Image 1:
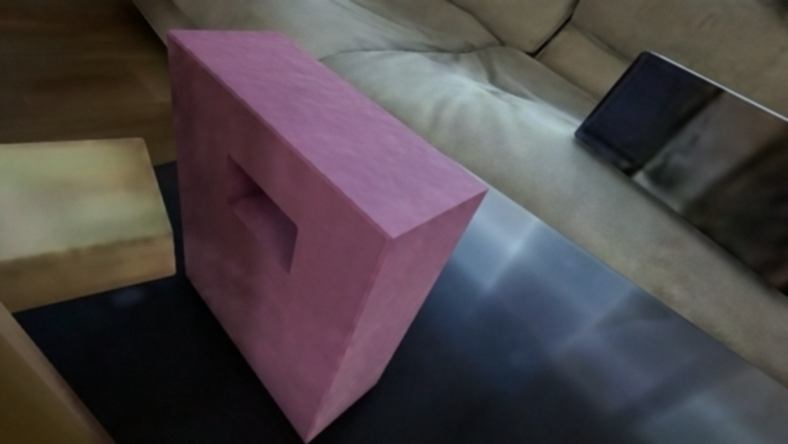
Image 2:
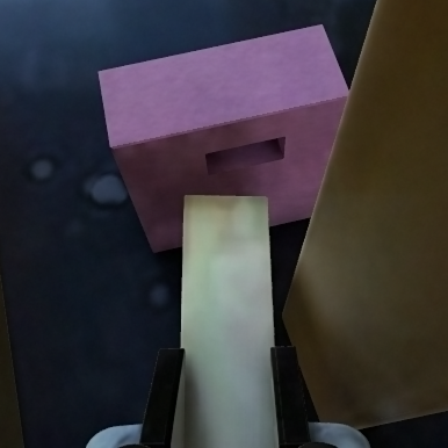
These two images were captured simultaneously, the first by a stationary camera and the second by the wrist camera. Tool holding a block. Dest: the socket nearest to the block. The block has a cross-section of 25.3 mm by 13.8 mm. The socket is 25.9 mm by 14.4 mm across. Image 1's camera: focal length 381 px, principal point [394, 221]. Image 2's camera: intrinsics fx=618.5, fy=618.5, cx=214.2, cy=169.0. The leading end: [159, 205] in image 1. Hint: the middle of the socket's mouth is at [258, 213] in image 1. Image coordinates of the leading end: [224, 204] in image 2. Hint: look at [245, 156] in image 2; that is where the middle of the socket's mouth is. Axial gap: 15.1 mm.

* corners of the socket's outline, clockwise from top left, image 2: [205, 153], [285, 136], [283, 158], [208, 175]
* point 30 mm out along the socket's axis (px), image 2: [269, 240]
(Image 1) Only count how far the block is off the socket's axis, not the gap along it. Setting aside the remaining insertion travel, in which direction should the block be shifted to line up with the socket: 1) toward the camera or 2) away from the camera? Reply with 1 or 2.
1
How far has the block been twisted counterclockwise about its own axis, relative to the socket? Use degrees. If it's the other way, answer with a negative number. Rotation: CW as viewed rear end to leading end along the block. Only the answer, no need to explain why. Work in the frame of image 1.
-6
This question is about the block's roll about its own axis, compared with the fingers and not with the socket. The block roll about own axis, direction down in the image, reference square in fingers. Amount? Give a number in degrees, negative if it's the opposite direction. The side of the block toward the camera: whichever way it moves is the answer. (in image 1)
6
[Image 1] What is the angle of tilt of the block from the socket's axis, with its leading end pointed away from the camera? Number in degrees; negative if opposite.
-9
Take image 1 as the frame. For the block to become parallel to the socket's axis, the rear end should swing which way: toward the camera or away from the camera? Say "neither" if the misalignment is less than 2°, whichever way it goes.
toward
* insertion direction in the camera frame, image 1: [0.67, -0.32, 0.67]
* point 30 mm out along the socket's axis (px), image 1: [88, 270]
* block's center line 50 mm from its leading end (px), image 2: [226, 371]
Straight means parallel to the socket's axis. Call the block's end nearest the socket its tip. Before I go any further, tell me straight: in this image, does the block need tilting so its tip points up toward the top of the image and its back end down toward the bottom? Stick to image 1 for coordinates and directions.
Yes
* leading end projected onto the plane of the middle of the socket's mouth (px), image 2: [214, 163]
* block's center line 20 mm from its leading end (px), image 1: [22, 223]
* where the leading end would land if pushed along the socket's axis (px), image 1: [232, 185]
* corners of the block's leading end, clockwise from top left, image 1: [143, 135], [173, 231], [176, 275], [149, 184]
